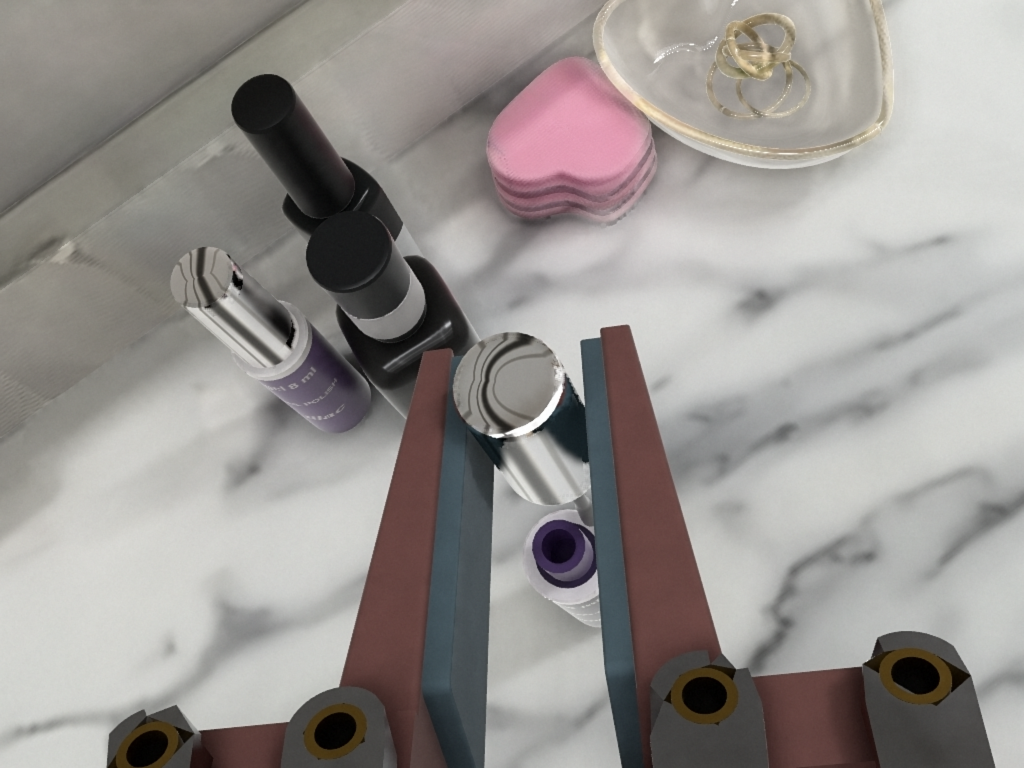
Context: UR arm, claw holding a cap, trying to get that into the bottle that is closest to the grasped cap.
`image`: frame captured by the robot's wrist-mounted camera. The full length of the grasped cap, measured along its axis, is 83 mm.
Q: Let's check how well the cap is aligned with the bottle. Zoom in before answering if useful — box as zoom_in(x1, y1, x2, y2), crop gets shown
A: zoom_in(500, 460, 660, 620)
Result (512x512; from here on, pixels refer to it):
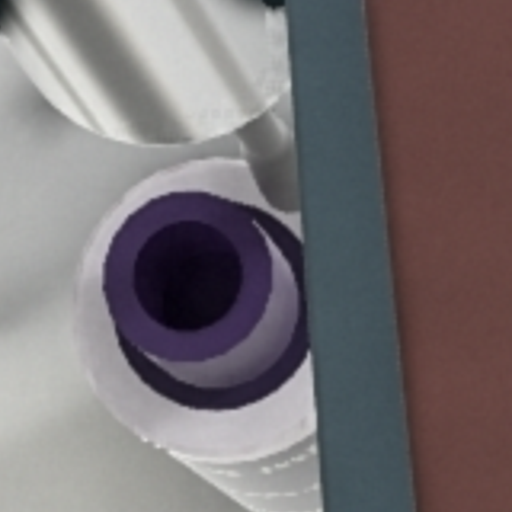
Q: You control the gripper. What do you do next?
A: Shift the cap 7.5 mm to the left and 4.6 mm toward the bottom of the picture. Then push it straight in.
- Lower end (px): (291, 182)
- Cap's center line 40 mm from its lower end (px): (191, 24)
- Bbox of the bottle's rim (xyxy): [132, 221, 242, 331]
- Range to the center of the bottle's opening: 22.0 cm
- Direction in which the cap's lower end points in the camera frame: [0.20, 0.32, 0.93]
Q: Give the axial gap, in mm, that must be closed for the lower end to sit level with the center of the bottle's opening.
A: Hard to tell when looking along the axis: roughly 0 to 19 mm. A look from the side would settle it.
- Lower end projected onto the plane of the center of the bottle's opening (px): (302, 201)
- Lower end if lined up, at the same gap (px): (174, 259)
